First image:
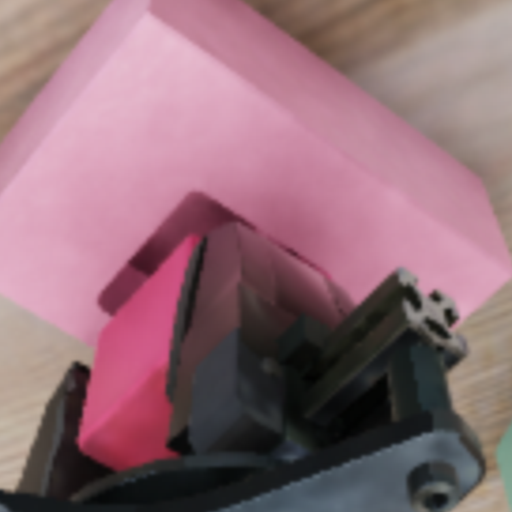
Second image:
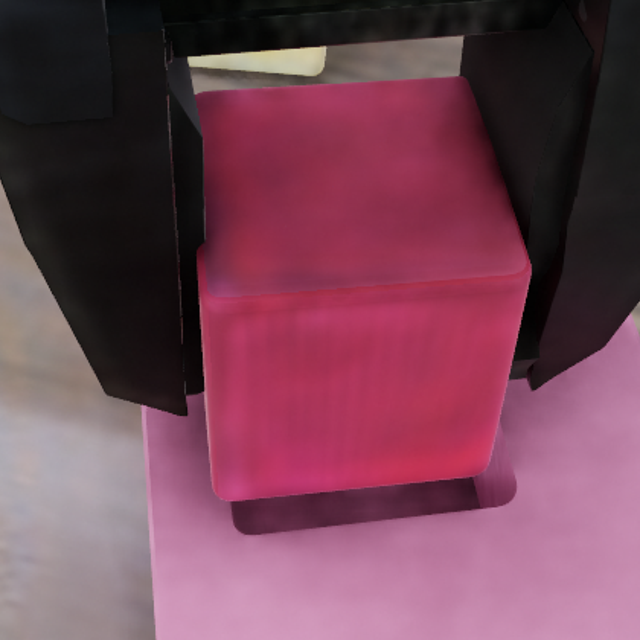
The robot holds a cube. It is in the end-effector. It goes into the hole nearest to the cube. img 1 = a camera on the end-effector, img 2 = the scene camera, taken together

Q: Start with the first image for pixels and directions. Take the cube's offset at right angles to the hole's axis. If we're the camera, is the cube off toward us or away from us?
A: away from us
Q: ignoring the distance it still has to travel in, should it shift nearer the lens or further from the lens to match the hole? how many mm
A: nearer the lens, 3.2 mm
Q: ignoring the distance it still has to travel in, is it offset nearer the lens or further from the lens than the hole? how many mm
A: further from the lens, 3.2 mm
